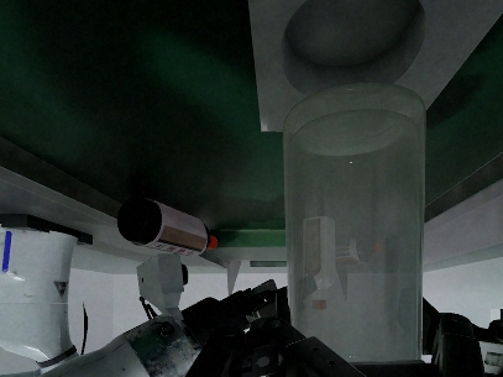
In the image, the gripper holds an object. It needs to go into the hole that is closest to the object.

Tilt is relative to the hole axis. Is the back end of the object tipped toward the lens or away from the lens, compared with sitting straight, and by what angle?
Away from the lens, 7°

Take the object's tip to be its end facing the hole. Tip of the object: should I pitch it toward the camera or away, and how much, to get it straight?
Away, 7°

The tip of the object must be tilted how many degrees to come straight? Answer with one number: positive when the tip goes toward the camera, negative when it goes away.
-7°
